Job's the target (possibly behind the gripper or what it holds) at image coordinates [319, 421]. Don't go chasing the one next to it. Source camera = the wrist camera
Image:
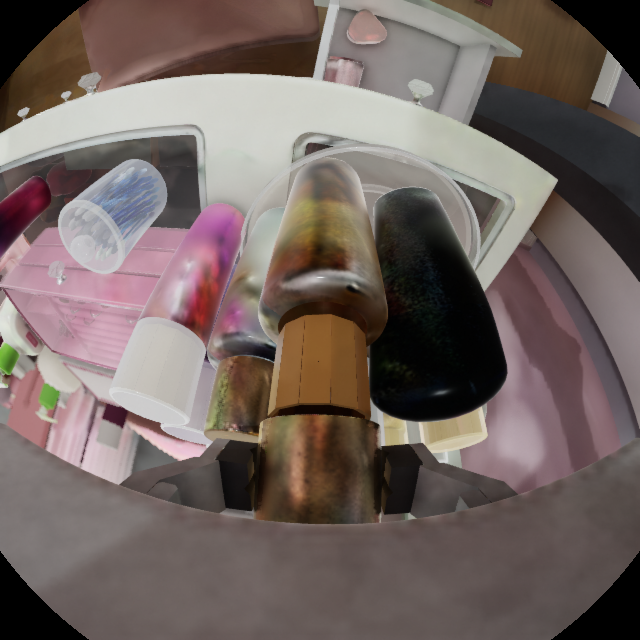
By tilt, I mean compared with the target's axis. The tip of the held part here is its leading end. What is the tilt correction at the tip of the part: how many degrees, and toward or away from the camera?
5° away from the camera
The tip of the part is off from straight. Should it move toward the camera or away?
away
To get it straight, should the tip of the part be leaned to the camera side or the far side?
Lean it 5° to the far side.
